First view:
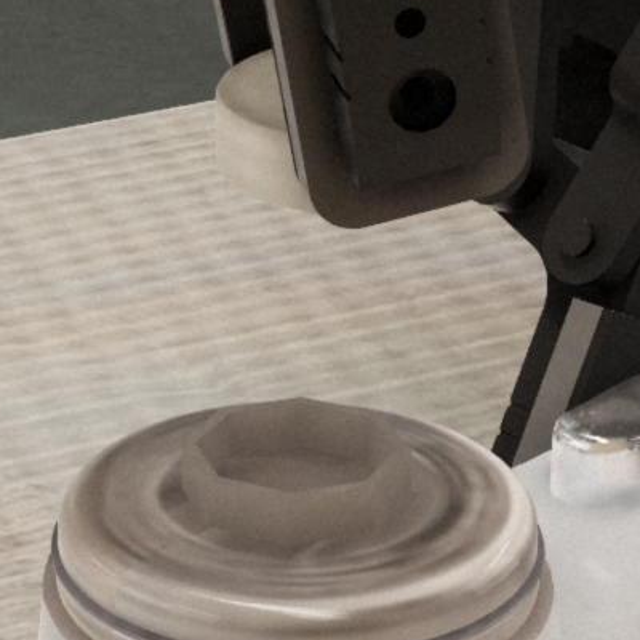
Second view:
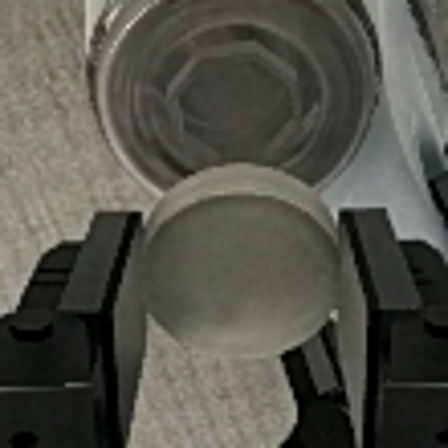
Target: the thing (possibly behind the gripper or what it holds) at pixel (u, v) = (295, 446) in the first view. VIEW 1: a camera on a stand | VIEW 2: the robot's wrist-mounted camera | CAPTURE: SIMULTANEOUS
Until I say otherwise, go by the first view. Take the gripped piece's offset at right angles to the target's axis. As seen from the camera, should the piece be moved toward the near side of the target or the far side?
near
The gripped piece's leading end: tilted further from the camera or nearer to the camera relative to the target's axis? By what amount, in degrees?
0.9° further
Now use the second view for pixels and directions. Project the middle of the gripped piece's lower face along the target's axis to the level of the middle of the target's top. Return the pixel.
(237, 150)
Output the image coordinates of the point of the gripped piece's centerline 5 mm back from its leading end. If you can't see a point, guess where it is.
(241, 269)
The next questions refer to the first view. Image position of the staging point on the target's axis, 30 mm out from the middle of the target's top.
(296, 191)
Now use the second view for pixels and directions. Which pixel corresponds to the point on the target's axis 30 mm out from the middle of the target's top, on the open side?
(239, 202)
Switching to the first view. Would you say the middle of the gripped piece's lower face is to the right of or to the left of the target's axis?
right
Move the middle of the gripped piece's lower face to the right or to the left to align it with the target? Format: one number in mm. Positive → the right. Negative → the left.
-6.7
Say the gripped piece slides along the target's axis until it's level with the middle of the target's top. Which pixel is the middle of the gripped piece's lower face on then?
(357, 439)
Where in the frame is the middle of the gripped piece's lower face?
(361, 158)
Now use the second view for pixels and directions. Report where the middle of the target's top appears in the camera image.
(236, 115)
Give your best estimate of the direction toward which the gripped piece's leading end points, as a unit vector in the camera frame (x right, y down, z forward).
[-0.01, -0.40, 0.92]
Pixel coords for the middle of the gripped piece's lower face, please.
(240, 251)
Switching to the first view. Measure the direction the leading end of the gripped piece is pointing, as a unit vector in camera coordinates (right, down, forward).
[0.06, 0.89, 0.44]
